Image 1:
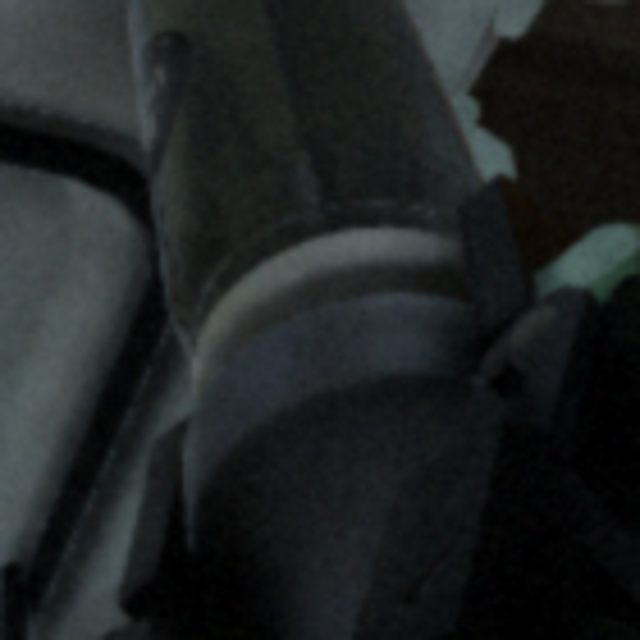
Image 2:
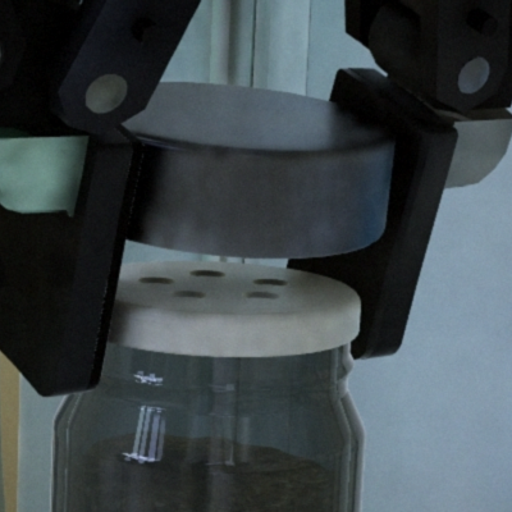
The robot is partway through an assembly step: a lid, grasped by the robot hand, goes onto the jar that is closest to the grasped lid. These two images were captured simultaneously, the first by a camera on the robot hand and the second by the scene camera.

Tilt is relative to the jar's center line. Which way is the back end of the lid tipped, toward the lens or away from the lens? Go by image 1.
Toward the lens

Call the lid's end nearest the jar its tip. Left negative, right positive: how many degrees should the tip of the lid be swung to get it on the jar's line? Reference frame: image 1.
-3°

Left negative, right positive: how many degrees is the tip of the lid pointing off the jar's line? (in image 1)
3°

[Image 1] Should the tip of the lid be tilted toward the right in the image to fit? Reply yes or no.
no
